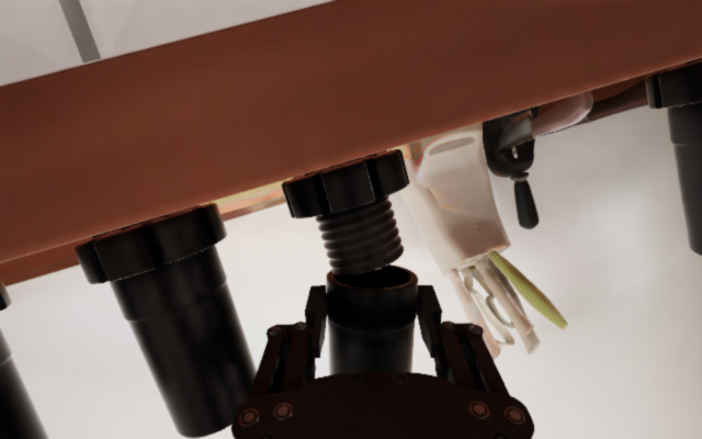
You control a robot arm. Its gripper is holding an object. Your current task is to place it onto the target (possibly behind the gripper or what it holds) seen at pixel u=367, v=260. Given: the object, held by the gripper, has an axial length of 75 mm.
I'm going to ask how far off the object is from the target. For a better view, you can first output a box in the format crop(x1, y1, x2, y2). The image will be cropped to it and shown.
crop(270, 210, 460, 400)
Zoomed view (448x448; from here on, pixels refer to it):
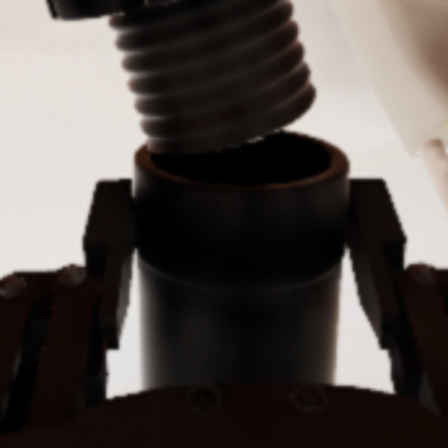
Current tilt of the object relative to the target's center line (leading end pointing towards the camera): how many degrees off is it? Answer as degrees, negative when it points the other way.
0
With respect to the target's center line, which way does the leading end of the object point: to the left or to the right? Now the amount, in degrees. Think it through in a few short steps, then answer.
Leading end at [240, 154]
30 mm back along its center line: [238, 294]
If it were straight, that would be at [279, 287]
The difference has a component of 40.9 px to the left
At about 4.84 px/mm, that's 40.9 / 4.84 = 8.5 mm
Its tail end leans asin(8.5 / 30) = 16° that way, so its leading end points to the right
Answer: right, 16 degrees
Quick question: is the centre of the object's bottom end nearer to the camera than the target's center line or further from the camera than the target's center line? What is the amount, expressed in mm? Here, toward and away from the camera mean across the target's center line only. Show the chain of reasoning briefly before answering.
Leading end at [240, 154], target at [230, 119]
Gap along the axis ≈ 7.6 mm
Pushed straight on, it lands at [230, 119]
Its miss has a component of 0.2 px nearer to the camera
Scale that way ≈ 1.44 px/mm
Offset = 0.2 / 1.44 = 0.1 mm
Answer: nearer, 0.1 mm
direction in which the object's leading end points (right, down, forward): [0.01, -0.99, -0.16]
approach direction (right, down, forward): [-0.28, -0.95, -0.17]
